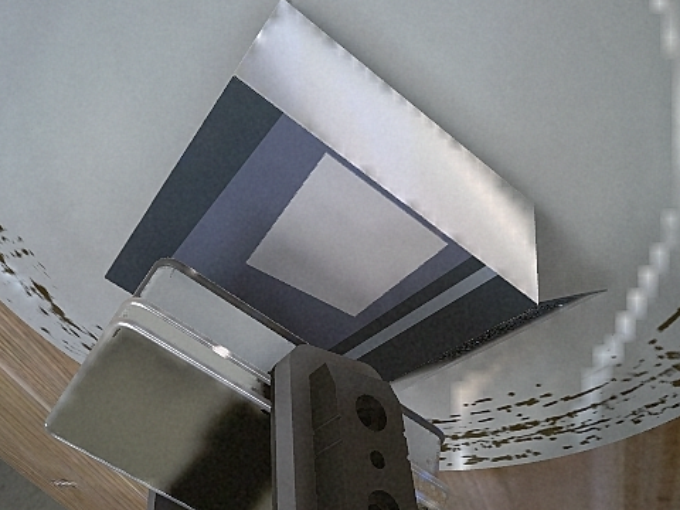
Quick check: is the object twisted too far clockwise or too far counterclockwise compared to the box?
counterclockwise
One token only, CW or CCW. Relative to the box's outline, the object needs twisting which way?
CW
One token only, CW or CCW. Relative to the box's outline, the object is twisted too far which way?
CCW
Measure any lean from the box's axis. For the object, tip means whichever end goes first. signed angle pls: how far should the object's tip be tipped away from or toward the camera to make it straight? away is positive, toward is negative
-5°
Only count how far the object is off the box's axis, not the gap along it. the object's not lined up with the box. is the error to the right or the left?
to the left
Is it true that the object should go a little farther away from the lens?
No
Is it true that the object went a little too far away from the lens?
Yes
